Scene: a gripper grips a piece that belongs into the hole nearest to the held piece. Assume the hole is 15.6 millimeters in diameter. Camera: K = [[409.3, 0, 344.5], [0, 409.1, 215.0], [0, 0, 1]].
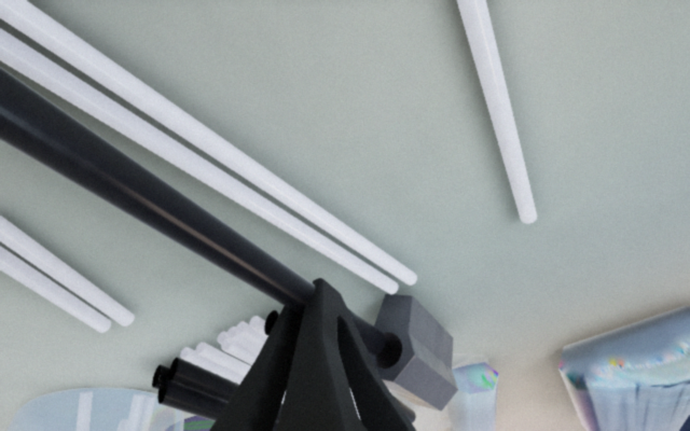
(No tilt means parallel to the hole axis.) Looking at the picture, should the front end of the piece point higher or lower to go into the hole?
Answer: lower
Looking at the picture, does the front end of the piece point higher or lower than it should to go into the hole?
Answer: higher
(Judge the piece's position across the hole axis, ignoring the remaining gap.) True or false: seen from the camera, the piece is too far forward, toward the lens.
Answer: False
